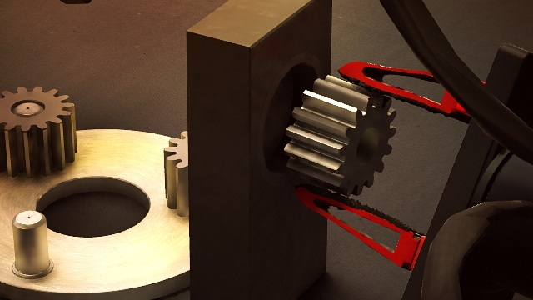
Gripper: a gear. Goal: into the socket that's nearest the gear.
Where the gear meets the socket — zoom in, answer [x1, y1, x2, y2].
[180, 0, 420, 240]
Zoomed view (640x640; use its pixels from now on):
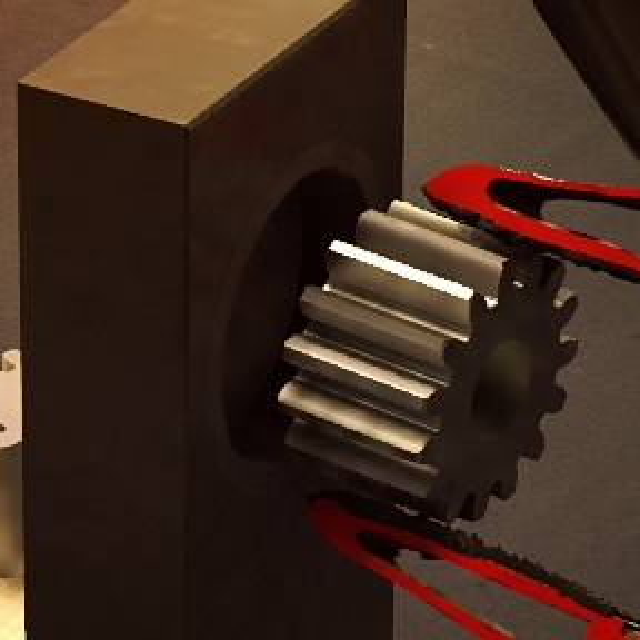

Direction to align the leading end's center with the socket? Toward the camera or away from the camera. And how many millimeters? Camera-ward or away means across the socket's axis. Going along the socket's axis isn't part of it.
away, 0.6 mm

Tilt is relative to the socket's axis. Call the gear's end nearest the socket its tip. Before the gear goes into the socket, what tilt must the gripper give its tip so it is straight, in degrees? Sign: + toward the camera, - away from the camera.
+5°

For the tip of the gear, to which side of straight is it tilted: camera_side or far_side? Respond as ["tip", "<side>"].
["tip", "far_side"]

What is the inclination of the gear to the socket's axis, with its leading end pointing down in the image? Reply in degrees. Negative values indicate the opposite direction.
-4

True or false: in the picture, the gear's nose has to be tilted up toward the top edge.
False

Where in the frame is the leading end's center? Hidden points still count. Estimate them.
[359, 336]

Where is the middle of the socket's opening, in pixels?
[299, 318]

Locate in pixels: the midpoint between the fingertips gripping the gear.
[384, 348]

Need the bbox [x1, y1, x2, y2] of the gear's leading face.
[275, 199, 438, 469]

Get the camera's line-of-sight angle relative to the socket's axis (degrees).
65°

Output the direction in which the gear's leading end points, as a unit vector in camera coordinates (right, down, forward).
[-0.81, -0.31, 0.50]

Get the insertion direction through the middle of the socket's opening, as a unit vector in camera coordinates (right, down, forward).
[-0.87, -0.24, 0.43]

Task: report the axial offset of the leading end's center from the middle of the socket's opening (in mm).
10.5 mm

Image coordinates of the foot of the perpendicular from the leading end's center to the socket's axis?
[361, 335]

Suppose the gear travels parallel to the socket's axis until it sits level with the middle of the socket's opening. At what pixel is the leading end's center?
[297, 319]
